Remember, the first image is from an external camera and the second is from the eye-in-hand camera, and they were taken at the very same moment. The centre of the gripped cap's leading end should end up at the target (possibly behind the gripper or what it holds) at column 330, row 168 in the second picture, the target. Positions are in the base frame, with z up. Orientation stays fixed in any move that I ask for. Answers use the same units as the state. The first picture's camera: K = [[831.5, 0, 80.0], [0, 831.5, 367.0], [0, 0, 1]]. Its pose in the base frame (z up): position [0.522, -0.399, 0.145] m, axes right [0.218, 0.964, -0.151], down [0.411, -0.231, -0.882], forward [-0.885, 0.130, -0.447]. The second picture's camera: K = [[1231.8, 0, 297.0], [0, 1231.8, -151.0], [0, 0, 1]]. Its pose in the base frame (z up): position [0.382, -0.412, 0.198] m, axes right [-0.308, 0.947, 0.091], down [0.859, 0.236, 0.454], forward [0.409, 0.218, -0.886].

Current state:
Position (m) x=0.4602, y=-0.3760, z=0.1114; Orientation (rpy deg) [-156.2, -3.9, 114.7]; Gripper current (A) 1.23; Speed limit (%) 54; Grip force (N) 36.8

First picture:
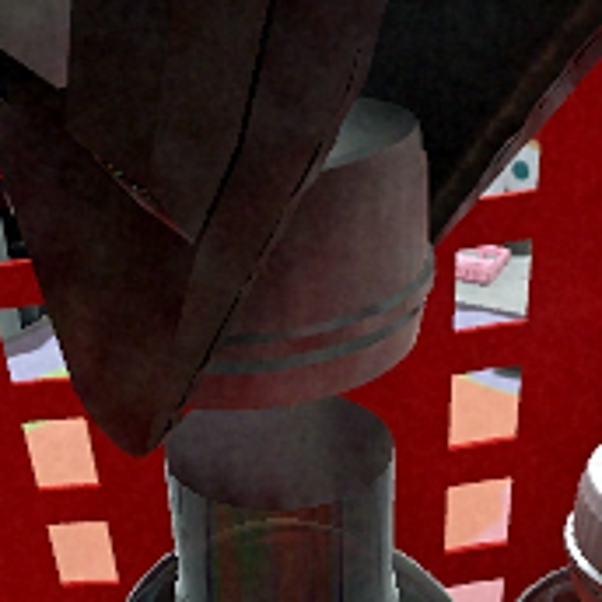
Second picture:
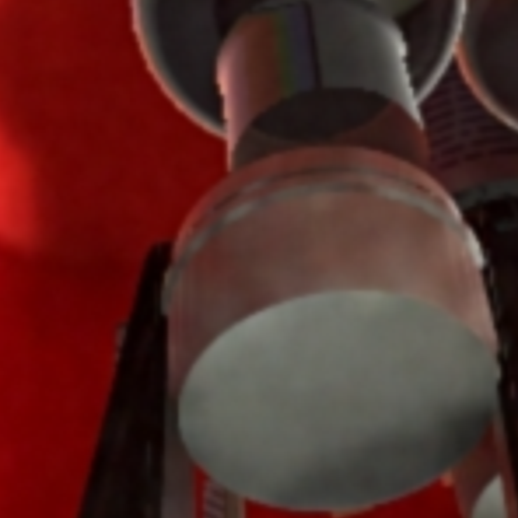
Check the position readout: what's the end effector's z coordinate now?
0.1114 m
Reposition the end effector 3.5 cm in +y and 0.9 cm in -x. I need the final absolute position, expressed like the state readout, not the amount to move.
x=0.4512, y=-0.3410, z=0.1114
